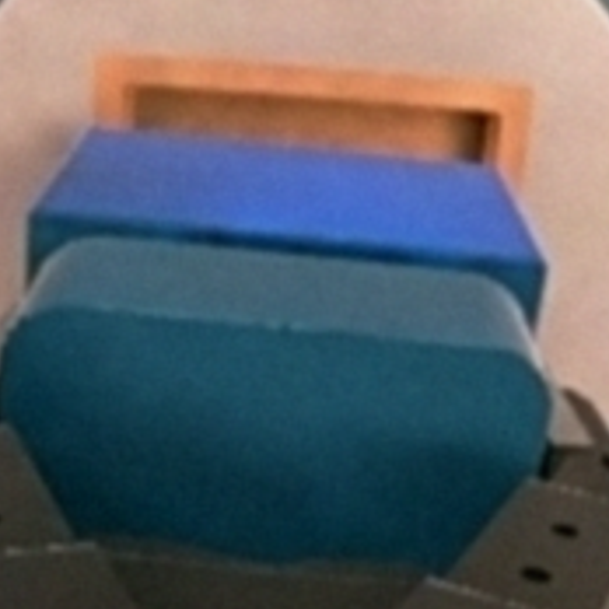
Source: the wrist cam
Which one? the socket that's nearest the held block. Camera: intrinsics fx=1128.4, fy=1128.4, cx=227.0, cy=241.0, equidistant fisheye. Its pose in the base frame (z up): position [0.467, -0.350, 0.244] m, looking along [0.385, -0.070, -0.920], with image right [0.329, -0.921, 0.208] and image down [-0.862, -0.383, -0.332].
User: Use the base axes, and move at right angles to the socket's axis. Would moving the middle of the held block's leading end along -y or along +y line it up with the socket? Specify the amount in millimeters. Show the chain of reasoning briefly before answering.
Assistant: Move right ≈ 3.2 mm, along [0.24, -0.94, 0.23]
Move farther from the camera ≈ -1.6 mm, along [-0.67, -0.34, -0.66]
y: 3.2 × -0.94 + -1.6 × -0.34 = -2.5 mm
Final answer: 2.5 mm -y

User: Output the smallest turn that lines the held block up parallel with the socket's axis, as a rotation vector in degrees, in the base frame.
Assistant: [0, -1, 0]

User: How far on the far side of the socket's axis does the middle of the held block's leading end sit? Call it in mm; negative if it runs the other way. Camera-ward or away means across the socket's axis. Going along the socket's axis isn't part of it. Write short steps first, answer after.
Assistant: Leading end at (274, 336), socket at (299, 273)
Gap along the axis ≈ 22.2 mm
Pushed straight in, it lands at (279, 279)
Its miss has a component of 8.4 px farther from the camera
Scale that way ≈ 5.27 px/mm
Offset = 8.4 / 5.27 = 1.6 mm
Final answer: +1.6

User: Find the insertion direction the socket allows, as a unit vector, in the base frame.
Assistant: [0.70, 0.00, -0.72]

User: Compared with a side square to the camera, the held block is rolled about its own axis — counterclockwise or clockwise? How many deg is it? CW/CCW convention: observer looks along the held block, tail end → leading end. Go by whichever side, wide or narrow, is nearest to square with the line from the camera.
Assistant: 1 degree clockwise

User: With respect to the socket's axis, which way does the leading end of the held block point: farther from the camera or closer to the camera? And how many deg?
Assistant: 0 degrees

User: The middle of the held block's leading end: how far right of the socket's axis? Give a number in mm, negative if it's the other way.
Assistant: -3.2

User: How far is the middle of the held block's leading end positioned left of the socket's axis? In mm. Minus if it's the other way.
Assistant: +3.2
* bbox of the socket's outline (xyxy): [116, 82, 503, 441]
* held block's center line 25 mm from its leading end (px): (268, 415)
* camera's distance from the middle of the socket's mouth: 19.6 cm
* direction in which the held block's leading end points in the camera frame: [0.07, -0.36, 0.93]
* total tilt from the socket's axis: 1 degree
